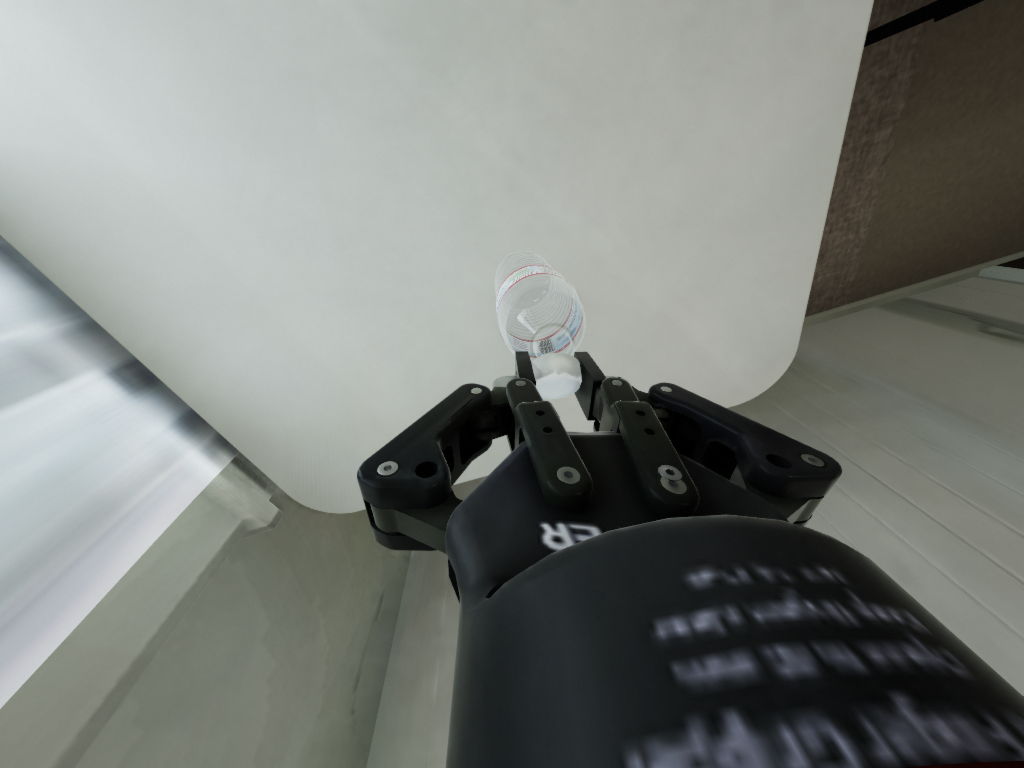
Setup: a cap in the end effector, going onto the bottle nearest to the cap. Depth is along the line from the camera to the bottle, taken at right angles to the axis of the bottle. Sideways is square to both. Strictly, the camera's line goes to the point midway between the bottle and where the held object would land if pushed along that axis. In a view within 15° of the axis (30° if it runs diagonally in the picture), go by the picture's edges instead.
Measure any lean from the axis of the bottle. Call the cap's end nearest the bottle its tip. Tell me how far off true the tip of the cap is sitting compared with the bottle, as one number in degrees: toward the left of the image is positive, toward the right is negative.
-12°
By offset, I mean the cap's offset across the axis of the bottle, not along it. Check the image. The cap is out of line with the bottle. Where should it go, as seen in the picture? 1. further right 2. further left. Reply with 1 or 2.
1
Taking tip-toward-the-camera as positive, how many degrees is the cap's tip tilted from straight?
24 degrees
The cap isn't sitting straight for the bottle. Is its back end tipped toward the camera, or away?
Away
